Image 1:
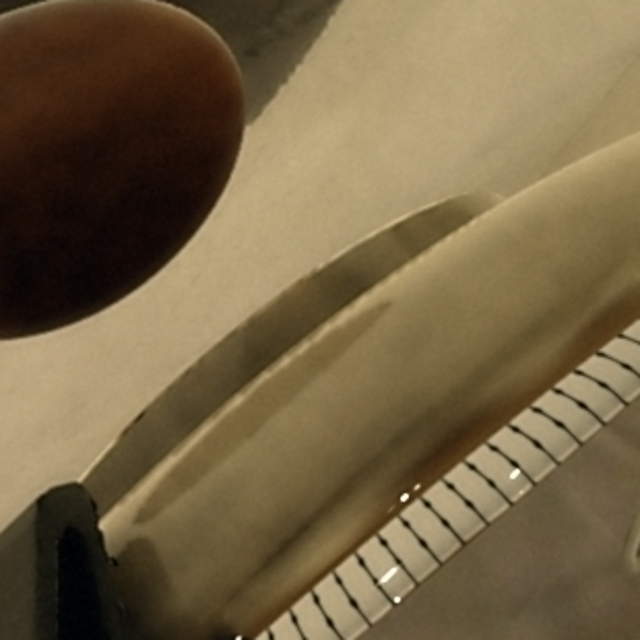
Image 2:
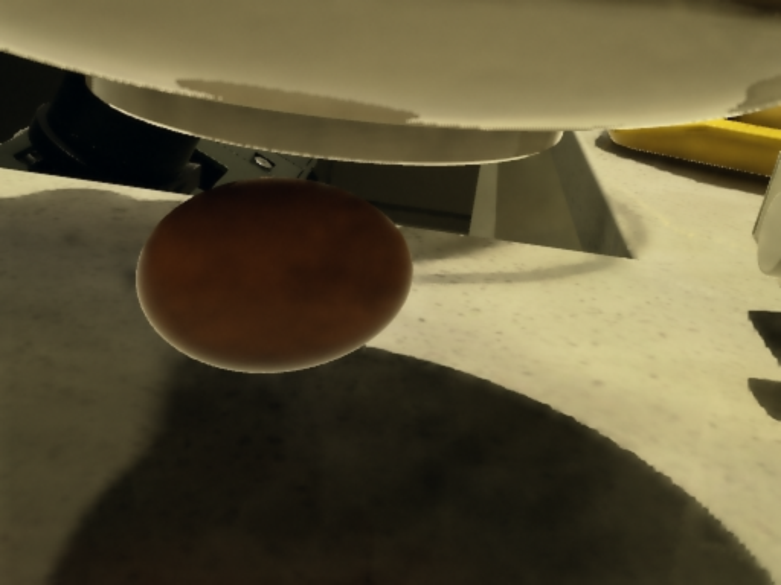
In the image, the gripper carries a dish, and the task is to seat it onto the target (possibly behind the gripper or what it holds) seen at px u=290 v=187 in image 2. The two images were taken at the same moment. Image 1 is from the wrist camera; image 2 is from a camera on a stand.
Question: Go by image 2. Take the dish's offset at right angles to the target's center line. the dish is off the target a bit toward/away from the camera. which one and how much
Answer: toward, 15.8 mm
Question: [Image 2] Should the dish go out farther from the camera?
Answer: Yes
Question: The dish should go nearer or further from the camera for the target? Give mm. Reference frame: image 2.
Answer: Further, 15.8 mm.
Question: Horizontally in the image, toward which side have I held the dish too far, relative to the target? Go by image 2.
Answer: The right.
